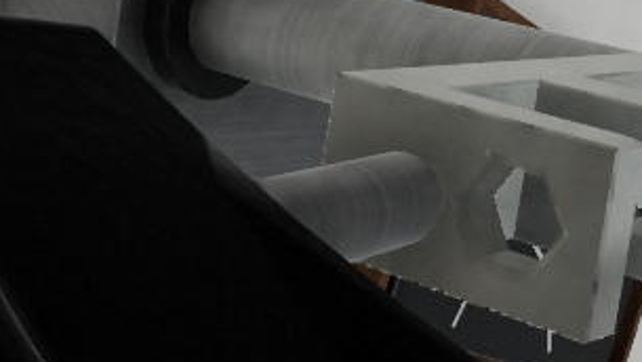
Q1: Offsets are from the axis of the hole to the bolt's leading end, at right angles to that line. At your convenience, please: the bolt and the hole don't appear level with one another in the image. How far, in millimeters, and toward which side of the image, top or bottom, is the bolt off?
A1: Toward the top, 3.6 mm
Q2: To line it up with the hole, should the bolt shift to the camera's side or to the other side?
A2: the camera's side
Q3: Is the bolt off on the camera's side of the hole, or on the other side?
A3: the other side
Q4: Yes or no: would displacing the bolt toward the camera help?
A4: Yes
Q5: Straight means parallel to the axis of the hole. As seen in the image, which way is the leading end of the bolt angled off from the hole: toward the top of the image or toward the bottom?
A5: top
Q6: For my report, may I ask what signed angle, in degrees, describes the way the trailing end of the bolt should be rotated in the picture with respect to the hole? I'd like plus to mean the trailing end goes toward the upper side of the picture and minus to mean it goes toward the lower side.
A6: +2°
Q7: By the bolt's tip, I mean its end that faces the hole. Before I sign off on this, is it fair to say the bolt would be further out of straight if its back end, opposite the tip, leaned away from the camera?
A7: No
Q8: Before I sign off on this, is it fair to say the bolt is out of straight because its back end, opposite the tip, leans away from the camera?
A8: No
